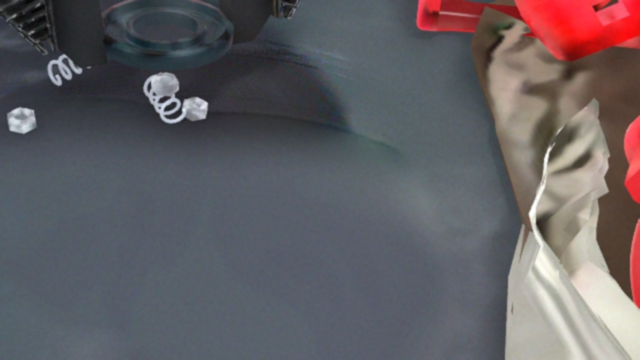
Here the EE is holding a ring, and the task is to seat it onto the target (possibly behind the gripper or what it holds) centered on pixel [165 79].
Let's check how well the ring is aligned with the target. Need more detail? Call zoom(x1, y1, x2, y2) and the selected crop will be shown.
zoom(90, 0, 270, 180)
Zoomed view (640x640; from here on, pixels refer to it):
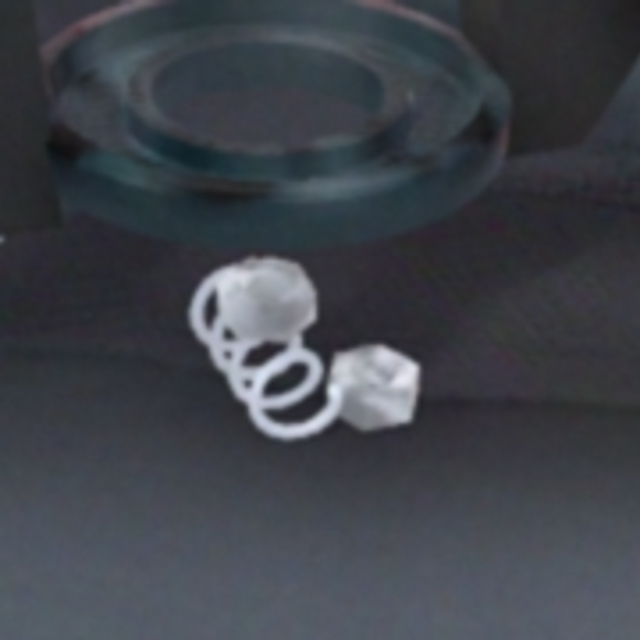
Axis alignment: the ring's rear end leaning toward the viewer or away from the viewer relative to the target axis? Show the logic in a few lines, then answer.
If it were straight, the ring would be seen about 55° from end-on
It's seen about 64° from end-on
Its rear end leans 64 - 55 = 9° away from the viewer, so its bottom points toward the viewer
Answer: Away
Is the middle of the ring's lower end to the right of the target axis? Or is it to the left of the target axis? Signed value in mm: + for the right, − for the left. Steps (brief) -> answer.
Bottom at (270, 136), target at (268, 282)
Gap along the axis ≈ 17.9 mm
Pushed straight on, it lands at (272, 278)
Its miss has a component of 4.2 px to the right
Scale that way ≈ 9.68 px/mm
Offset = 4.2 / 9.68 = 0.4 mm
Answer: 0.4
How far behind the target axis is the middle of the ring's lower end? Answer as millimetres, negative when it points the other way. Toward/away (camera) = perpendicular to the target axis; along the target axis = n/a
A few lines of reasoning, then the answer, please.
Bottom at (270, 136), target at (268, 282)
Gap along the axis ≈ 17.9 mm
Pushed straight on, it lands at (272, 278)
Its miss has a component of 4.0 px away from the viewer
Scale that way ≈ 5.91 px/mm
Offset = 4.0 / 5.91 = 0.7 mm
Answer: 0.7
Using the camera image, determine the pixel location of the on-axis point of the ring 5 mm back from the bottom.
(268, 91)
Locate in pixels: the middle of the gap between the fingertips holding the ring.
(284, 214)
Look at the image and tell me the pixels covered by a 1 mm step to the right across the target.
9.7
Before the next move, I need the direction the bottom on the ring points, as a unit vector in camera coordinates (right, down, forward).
[-0.09, 0.79, 0.60]
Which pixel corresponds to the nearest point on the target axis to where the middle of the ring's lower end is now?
(266, 140)
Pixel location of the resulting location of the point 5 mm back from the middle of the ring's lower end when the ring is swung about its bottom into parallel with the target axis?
(270, 94)
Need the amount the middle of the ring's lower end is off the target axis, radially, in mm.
0.8
